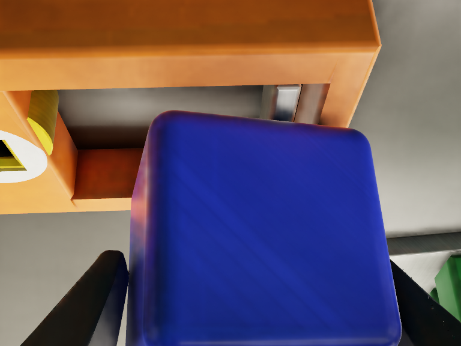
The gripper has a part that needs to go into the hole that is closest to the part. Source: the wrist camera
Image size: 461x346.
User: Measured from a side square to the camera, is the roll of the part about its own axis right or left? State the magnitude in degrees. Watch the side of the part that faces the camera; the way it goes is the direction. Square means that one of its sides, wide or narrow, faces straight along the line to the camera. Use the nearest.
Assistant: right, 17°
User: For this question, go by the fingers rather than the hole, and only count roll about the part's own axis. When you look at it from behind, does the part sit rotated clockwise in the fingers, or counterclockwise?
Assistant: clockwise
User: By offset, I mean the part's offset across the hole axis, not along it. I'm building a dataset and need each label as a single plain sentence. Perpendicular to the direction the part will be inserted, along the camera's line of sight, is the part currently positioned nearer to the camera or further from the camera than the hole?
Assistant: It is positioned nearer to the camera.
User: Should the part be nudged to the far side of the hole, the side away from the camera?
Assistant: Yes
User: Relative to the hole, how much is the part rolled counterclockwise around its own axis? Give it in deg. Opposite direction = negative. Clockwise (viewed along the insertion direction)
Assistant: -14
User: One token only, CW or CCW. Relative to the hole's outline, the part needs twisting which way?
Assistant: CCW
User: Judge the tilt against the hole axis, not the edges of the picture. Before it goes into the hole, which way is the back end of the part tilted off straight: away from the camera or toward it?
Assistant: The back end is tilted 2° away from the camera.
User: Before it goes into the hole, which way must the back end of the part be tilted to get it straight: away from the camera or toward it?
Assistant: The back end must be tilted 2° toward the camera.
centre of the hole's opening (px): (177, 151)
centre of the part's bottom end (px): (239, 159)
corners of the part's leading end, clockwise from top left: (157, 101), (368, 123), (294, 198), (134, 188)
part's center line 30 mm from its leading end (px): (247, 306)
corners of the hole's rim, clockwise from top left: (4, 92), (328, 84), (295, 192), (71, 198)
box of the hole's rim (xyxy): [4, 84, 328, 198]
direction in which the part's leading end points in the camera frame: [-0.04, -0.91, 0.42]
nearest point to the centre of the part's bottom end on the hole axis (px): (177, 162)
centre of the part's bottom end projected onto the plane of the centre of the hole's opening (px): (238, 148)
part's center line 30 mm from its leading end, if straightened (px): (247, 305)
